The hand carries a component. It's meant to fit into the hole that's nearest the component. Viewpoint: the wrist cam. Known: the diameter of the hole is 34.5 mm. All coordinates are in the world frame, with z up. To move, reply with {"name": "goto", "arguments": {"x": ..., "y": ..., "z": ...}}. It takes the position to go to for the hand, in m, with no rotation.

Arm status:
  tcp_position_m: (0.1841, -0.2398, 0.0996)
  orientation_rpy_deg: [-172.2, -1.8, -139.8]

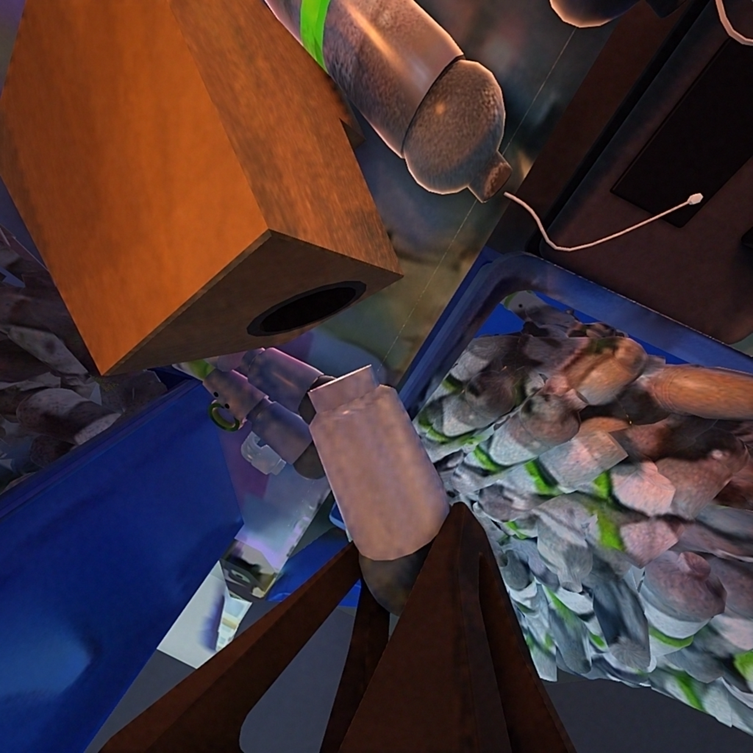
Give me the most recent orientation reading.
[-172.2, -1.8, -139.8]
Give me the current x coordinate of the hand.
0.1841 m
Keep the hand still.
{"name": "goto", "arguments": {"x": 0.1841, "y": -0.2398, "z": 0.0996}}
